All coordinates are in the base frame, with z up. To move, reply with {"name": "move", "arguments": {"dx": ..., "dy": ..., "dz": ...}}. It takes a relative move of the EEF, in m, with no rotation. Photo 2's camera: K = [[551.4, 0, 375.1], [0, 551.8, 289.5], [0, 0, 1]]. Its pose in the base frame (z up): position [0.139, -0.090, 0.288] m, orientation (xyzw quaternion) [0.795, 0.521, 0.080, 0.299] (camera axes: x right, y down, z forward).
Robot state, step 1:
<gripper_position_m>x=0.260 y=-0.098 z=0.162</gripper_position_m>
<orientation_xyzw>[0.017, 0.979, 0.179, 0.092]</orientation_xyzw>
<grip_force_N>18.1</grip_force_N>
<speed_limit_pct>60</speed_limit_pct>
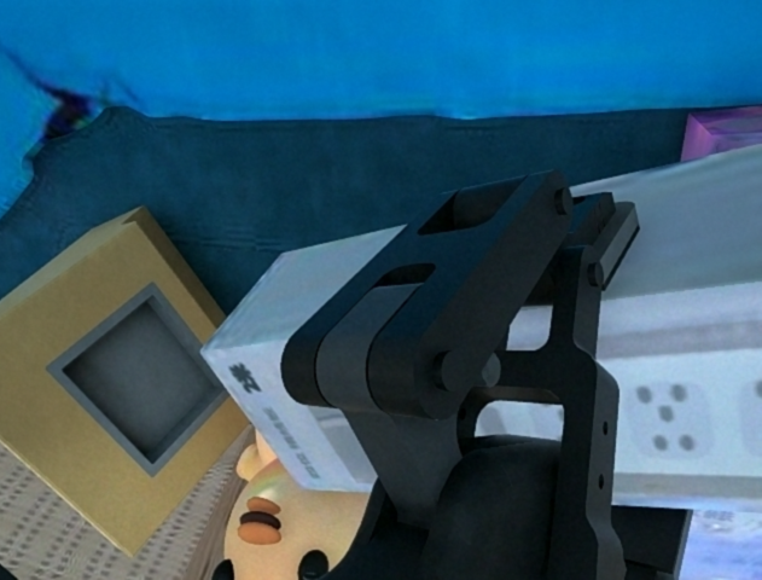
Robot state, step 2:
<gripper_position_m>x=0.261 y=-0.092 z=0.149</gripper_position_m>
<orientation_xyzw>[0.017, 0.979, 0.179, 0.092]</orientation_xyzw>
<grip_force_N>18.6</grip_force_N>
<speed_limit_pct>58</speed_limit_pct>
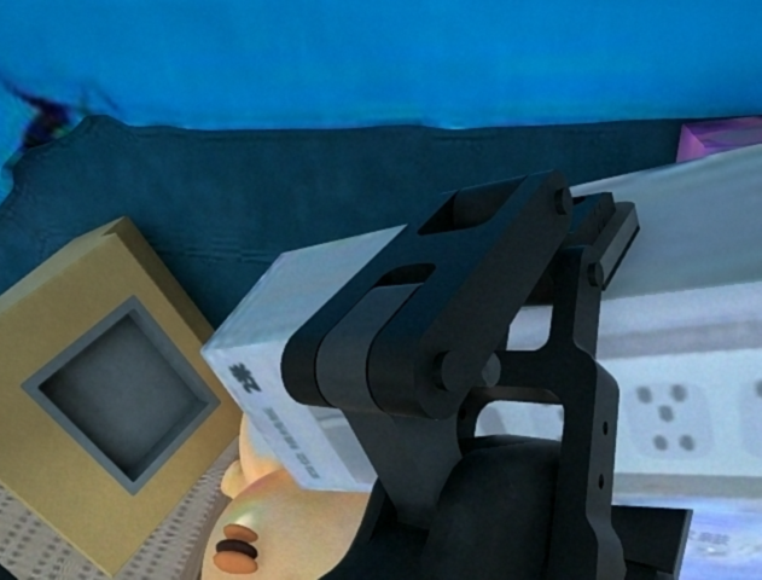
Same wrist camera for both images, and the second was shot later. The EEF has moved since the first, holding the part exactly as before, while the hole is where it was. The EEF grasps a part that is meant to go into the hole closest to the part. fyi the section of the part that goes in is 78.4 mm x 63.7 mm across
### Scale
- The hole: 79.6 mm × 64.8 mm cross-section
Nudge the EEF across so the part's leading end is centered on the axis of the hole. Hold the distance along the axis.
{"name": "move", "arguments": {"dx": 0.014, "dy": -0.009, "dz": 0.020}}
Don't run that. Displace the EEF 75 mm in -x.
{"name": "move", "arguments": {"dx": -0.075, "dy": 0.000, "dz": 0.000}}
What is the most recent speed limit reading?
58%
